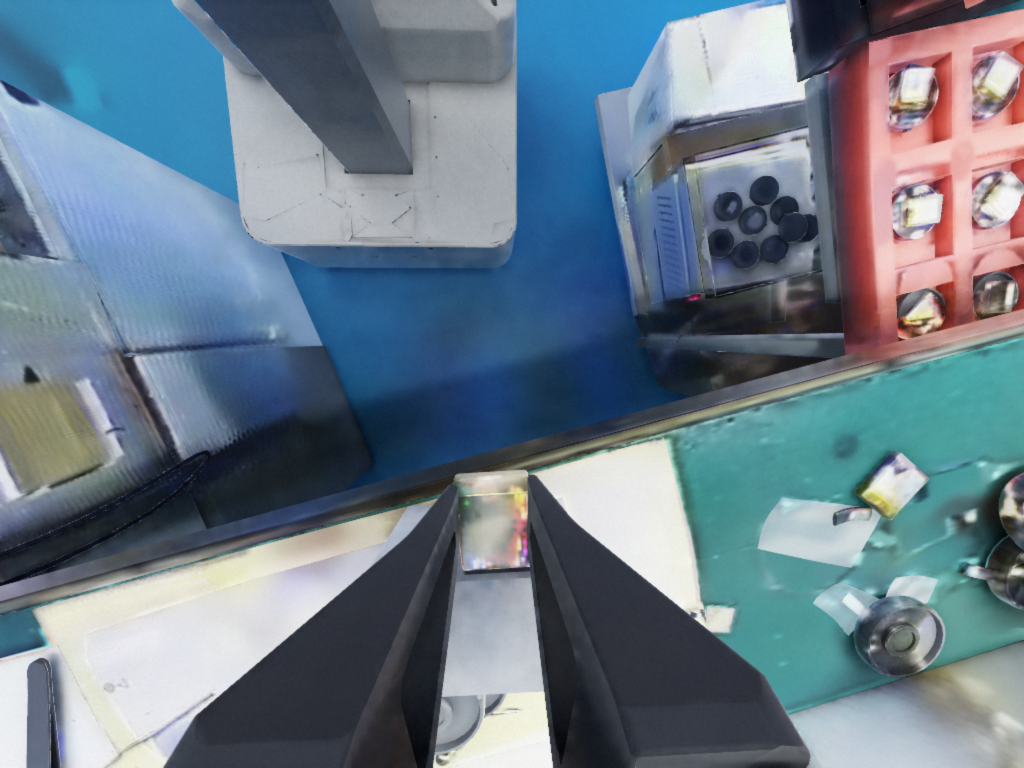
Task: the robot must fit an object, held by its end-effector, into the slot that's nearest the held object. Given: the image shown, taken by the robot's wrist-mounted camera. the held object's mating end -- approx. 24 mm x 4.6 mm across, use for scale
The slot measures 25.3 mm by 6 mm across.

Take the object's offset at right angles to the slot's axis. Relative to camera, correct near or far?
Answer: Far

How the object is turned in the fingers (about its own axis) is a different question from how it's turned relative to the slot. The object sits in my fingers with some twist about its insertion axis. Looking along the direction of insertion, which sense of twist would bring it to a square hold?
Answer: Counterclockwise

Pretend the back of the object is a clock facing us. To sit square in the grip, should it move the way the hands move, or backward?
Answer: It should move backward, 2°.

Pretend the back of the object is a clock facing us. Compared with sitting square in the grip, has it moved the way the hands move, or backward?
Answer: It has moved the way the hands move, 2°.
